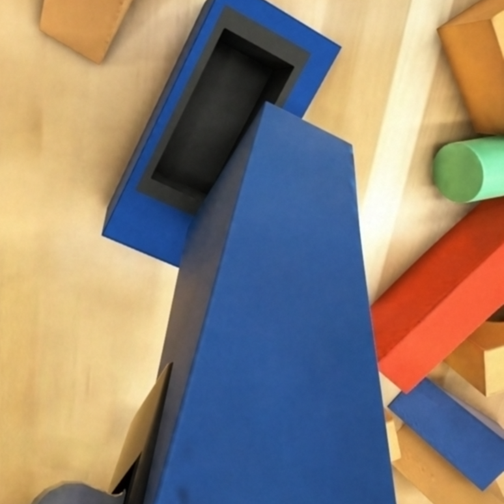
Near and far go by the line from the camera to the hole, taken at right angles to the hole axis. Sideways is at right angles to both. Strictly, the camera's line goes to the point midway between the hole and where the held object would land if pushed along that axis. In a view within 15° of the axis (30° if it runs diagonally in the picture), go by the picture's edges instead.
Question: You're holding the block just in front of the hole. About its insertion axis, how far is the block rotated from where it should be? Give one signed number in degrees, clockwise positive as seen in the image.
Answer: -2.3°
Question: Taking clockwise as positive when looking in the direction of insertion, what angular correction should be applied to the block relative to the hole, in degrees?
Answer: 2.3°
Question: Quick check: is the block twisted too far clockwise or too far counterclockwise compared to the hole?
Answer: counterclockwise
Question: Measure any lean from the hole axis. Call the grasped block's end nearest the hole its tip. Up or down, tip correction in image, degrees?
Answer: Down 29.4°
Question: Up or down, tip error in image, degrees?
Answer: Up 29.4°
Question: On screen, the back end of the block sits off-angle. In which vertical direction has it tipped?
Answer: Down
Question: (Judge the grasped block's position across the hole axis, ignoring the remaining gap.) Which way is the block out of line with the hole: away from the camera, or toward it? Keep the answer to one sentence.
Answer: It is out of line away from the camera.
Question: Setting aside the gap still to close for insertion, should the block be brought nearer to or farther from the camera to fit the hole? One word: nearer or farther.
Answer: nearer
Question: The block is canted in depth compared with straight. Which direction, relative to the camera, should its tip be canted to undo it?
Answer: Toward the camera
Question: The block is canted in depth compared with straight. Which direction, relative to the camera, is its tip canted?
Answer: Away from the camera
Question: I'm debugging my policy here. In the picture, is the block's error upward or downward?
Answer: Downward
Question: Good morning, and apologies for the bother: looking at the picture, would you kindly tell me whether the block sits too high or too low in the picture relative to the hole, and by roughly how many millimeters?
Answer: Too low, by 18.3 mm
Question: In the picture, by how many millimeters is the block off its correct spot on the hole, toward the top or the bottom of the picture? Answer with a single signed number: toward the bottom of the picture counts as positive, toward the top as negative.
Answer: +18.3 mm
